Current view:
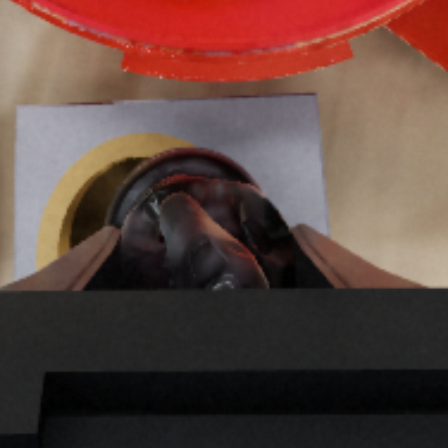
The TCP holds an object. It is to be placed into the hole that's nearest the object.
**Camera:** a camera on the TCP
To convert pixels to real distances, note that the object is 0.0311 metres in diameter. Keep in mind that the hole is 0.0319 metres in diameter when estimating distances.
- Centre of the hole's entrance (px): (145, 250)
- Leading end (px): (189, 240)
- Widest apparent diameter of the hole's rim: 197 px
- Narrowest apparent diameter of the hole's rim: 175 px
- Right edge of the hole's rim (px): (233, 250)
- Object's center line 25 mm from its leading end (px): (196, 256)
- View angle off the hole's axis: 4°
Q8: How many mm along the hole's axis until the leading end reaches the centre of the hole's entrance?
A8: Can't tell exactly when looking along the axis: roughly 0 to 17 mm. A look from the side would help.
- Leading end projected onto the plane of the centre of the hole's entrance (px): (189, 239)
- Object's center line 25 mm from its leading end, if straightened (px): (192, 251)
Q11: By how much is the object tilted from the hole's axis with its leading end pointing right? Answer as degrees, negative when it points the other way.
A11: -1
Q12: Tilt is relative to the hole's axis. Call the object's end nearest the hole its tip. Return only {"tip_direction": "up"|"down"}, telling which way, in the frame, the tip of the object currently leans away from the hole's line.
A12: {"tip_direction": "up"}
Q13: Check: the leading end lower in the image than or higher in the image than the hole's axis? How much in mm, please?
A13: Higher, 1.8 mm
